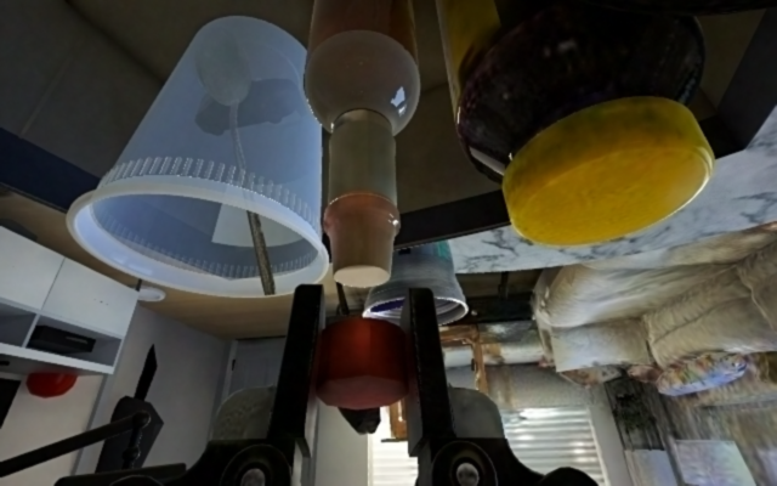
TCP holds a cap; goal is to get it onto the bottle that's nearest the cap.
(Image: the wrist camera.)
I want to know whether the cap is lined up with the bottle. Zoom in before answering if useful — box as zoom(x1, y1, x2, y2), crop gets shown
zoom(200, 220, 440, 460)
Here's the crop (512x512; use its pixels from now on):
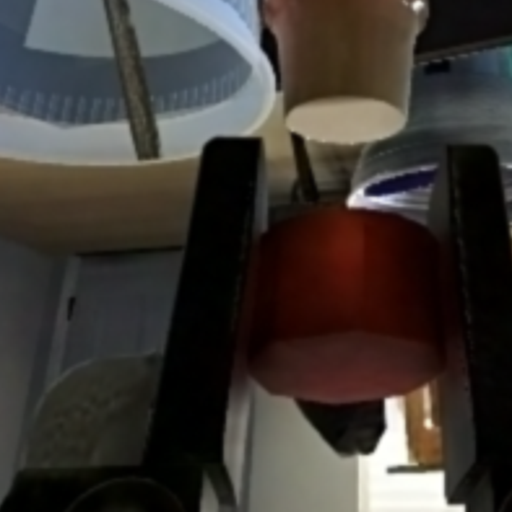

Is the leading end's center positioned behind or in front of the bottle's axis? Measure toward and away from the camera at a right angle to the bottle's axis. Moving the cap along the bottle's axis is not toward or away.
In front

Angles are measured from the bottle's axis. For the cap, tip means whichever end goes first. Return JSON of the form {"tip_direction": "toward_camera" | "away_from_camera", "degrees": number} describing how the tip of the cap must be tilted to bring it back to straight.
{"tip_direction": "toward_camera", "degrees": 13}

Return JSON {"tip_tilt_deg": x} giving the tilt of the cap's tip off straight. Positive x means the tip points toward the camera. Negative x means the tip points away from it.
{"tip_tilt_deg": -13}

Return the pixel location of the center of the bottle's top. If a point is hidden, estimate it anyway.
(346, 121)

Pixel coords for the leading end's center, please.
(347, 255)

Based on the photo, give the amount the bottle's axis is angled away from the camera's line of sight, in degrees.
67 degrees

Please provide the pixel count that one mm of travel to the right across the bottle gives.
6.8

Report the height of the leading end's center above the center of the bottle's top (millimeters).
21 mm

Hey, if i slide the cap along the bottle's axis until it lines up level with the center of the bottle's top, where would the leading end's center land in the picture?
(348, 108)

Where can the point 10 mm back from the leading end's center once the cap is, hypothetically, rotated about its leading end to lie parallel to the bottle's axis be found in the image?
(346, 337)

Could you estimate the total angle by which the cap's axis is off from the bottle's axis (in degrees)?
13 degrees
